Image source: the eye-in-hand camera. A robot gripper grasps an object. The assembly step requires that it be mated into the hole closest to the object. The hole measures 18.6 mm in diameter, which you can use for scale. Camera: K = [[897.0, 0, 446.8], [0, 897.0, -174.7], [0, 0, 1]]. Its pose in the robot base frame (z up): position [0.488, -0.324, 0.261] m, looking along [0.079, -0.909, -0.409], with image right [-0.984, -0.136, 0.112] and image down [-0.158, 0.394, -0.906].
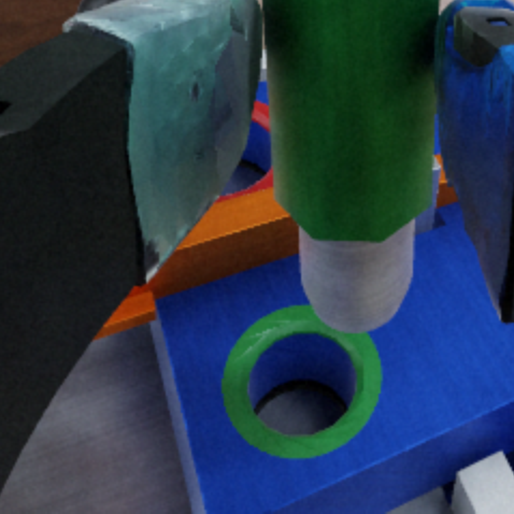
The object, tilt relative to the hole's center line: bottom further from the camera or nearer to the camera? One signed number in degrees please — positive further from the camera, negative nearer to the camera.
+0.2
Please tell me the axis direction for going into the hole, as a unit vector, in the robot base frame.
[0.00, 0.00, -1.00]
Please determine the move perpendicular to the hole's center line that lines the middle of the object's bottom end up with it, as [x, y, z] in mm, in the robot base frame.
[8.3, -3.3, 0.0]
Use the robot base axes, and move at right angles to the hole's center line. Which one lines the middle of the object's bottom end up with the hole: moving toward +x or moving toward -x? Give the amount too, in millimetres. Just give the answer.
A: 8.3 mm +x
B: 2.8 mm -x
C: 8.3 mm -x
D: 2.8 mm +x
A
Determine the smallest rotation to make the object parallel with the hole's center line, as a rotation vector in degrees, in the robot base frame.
[1, -4, 0]
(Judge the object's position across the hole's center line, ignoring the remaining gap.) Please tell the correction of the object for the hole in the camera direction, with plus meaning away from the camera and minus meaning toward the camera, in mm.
+4.7 mm
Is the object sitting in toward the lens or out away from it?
in
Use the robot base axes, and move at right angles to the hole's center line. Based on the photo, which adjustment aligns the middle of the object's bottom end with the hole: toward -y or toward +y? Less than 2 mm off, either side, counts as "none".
-y
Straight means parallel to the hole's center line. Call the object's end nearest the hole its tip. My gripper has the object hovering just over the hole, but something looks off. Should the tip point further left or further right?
Further left.
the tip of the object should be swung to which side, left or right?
left
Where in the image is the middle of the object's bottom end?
(357, 291)
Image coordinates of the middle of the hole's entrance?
(303, 375)
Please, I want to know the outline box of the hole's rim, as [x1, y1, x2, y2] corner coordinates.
[244, 323, 360, 435]
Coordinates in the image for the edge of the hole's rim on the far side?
(309, 322)
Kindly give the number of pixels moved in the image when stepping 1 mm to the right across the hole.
5.9
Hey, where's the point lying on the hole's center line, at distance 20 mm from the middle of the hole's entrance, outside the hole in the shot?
(309, 294)
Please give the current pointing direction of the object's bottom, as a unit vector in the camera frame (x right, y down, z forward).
[-0.04, 0.91, 0.42]
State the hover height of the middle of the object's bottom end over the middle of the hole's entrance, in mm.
27.3 mm
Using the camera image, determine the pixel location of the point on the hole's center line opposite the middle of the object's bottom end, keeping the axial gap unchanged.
(311, 263)
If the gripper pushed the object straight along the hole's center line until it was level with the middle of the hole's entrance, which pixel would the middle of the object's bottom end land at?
(345, 404)
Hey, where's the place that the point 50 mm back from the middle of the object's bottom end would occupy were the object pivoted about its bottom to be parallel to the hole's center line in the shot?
(384, 29)
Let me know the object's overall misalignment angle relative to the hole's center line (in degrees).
4.4 deg
